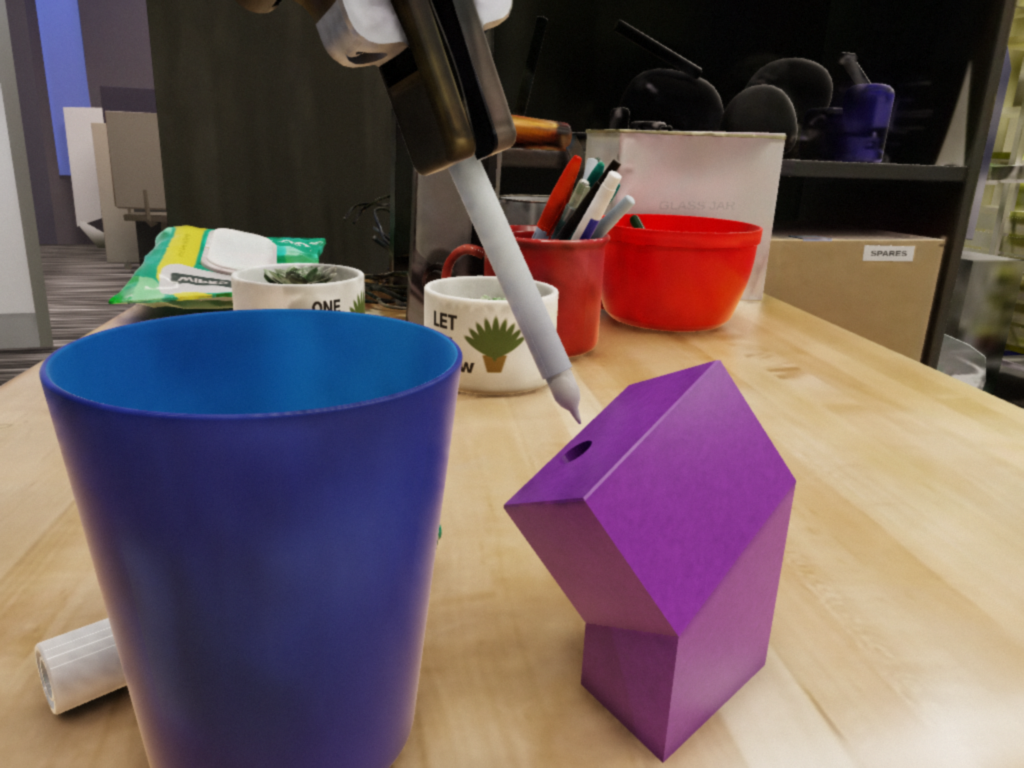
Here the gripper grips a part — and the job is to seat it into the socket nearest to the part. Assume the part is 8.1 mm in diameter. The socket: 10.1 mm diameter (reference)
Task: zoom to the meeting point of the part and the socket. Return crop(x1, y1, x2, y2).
crop(470, 290, 670, 490)
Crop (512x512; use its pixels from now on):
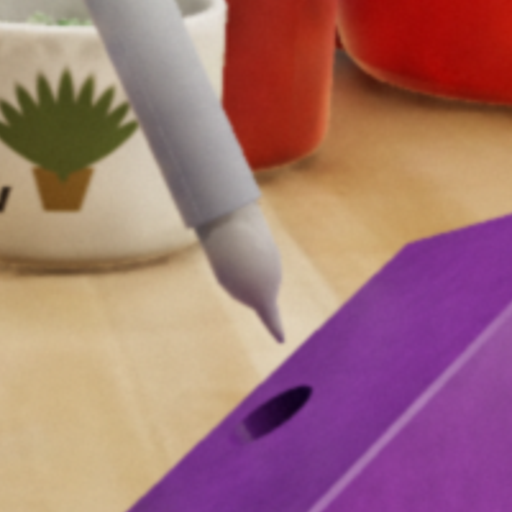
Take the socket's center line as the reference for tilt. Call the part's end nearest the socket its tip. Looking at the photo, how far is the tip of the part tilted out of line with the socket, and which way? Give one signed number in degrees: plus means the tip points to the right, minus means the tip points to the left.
-10°
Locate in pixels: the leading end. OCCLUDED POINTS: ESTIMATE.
(281,342)
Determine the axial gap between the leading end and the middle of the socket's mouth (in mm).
6.9 mm
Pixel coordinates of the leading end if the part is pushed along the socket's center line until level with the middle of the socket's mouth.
(319,398)
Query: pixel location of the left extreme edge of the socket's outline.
(228,443)
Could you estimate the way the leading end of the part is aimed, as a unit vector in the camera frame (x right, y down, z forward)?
[0.41, 0.91, 0.06]
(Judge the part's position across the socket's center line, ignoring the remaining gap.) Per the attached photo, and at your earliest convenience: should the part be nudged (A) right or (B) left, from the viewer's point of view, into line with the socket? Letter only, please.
B
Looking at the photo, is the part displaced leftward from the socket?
No
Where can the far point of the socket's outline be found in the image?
(263,403)
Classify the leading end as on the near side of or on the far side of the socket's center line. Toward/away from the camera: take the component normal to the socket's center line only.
near side
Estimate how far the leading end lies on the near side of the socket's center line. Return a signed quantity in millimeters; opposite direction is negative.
4.9
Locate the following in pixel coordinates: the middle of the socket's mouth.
(270,415)
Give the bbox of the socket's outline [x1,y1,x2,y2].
[228, 385, 312, 445]
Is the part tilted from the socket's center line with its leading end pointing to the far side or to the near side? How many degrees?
near side, 6°
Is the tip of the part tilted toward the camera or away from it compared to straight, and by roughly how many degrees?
Toward the camera, 6°
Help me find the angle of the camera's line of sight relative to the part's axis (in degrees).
82°
